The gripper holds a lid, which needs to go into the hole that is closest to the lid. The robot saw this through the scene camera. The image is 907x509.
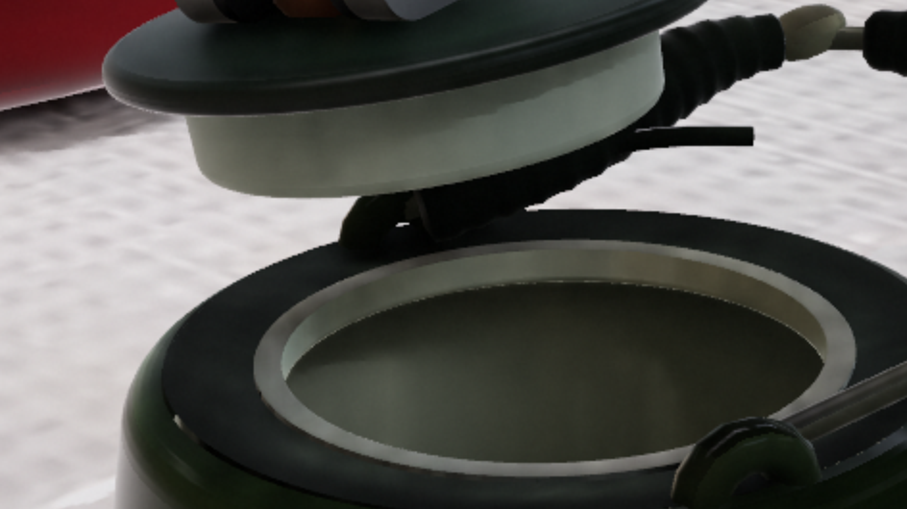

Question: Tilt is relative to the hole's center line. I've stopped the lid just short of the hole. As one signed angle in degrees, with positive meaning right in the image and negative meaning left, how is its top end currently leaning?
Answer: -7°

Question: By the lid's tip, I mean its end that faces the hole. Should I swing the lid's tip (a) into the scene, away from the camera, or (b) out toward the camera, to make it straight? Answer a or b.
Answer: a

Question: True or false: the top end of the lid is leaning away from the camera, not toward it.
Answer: True

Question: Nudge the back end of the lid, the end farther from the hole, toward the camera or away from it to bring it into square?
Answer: Toward the camera

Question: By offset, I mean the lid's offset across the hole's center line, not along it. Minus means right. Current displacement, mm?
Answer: 11 mm

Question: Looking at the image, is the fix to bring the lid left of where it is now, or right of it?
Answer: The fix is to bring it right.

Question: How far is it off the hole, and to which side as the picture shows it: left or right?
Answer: 11 mm to the left

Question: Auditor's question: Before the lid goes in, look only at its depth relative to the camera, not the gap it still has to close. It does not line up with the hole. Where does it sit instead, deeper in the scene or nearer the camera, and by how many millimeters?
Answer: Deeper in the scene, 9 mm

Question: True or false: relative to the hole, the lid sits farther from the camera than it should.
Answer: True

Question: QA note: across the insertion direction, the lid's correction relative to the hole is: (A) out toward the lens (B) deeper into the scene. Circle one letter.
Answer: A
